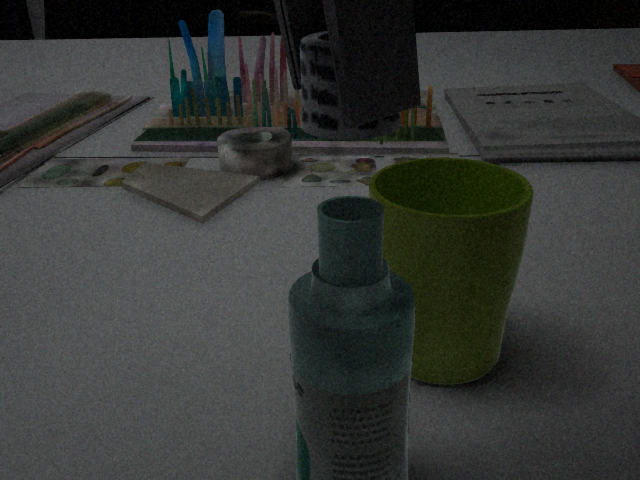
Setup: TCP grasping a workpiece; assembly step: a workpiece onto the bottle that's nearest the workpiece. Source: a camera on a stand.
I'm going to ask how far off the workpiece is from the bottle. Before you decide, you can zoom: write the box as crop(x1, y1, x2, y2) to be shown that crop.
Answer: crop(200, 80, 420, 300)
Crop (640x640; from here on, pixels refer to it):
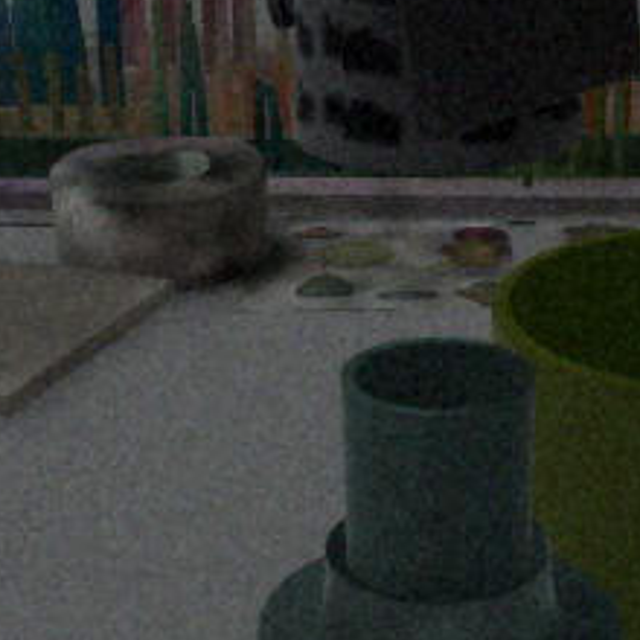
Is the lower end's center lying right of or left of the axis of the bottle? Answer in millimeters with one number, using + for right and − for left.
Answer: 0
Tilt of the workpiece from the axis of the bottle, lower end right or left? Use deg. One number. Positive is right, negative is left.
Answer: 1
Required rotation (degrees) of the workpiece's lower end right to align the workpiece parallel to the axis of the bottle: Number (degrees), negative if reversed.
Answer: -1
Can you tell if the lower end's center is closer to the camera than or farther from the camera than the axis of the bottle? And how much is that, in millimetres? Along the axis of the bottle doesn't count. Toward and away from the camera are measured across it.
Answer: closer, 4 mm
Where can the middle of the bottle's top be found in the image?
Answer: (436, 374)
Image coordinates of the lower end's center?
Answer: (438, 127)
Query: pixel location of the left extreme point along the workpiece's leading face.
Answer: (294, 132)
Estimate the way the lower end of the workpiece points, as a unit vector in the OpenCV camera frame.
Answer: [0.04, 0.89, 0.46]
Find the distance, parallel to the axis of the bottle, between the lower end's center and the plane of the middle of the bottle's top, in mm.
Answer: 27 mm
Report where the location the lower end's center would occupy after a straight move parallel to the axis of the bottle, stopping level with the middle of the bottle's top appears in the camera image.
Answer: (440, 391)
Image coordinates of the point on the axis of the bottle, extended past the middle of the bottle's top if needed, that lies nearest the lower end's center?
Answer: (435, 115)
